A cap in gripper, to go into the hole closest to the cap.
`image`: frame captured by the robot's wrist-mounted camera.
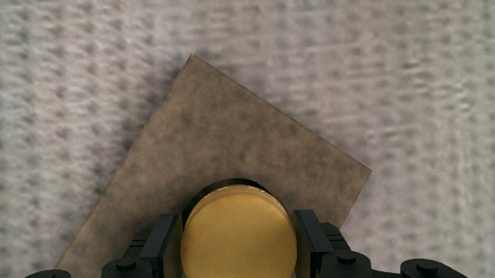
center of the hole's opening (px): (235, 238)
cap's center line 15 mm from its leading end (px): (239, 249)
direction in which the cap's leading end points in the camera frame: [-0.04, -0.03, 1.00]
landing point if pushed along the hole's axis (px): (236, 236)
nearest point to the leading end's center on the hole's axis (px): (238, 240)
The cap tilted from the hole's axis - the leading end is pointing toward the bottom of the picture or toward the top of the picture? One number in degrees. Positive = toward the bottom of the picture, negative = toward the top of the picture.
-4
